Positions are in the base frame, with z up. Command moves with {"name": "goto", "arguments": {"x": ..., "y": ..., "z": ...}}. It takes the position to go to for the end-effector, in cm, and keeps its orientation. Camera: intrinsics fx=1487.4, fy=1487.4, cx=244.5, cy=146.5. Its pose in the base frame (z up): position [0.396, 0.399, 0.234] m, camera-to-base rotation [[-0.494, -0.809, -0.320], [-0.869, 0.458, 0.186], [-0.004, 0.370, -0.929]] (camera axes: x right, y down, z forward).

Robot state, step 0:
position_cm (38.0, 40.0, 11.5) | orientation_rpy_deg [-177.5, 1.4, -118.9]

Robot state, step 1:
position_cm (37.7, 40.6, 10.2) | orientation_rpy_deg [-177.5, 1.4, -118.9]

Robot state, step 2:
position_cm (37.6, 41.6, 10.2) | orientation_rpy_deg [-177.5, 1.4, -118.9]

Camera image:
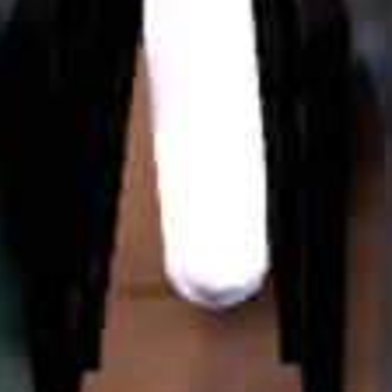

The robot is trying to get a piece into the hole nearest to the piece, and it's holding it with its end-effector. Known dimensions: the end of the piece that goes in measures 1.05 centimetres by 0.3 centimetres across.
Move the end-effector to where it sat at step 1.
{"name": "goto", "arguments": {"x": 37.7, "y": 40.6, "z": 10.2}}

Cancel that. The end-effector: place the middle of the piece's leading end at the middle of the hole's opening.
{"name": "goto", "arguments": {"x": 37.7, "y": 42.2, "z": 9.6}}
